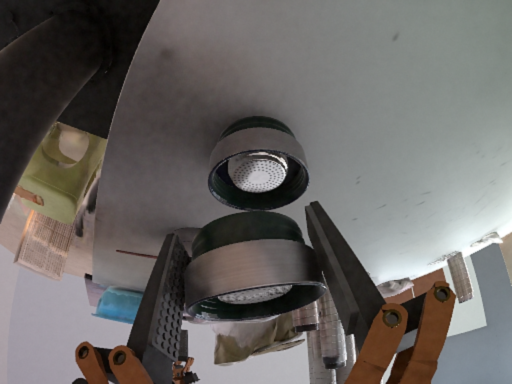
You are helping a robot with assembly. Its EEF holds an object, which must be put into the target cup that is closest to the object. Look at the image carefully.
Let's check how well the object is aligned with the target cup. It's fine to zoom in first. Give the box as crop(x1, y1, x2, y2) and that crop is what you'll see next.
crop(110, 60, 400, 350)
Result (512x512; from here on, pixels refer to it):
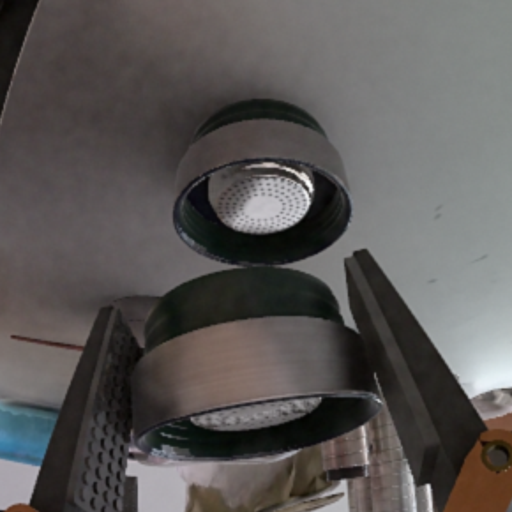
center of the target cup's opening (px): x=263, y=222
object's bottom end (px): x=241, y=322
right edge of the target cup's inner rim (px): x=348, y=219
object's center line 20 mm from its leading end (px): x=251, y=381
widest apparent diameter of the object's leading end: 190 px
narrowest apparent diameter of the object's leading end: 92 px
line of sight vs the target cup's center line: 54 degrees
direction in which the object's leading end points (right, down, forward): [-0.16, -0.75, 0.64]

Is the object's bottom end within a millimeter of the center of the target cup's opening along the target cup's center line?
no
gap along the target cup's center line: 42 mm
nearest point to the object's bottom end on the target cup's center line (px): x=269, y=327
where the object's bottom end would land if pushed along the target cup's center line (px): x=239, y=214

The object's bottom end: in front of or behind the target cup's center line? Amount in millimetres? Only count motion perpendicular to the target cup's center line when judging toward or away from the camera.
in front, 5 mm

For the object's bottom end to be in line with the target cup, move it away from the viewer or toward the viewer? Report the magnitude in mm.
away, 5 mm

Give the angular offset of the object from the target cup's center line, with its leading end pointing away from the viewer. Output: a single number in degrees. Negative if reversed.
6

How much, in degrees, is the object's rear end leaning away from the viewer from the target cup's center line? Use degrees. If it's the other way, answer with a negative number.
-6

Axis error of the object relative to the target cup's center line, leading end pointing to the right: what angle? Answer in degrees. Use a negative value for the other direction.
-7

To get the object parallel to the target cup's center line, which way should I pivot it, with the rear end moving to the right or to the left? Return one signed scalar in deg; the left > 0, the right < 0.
7
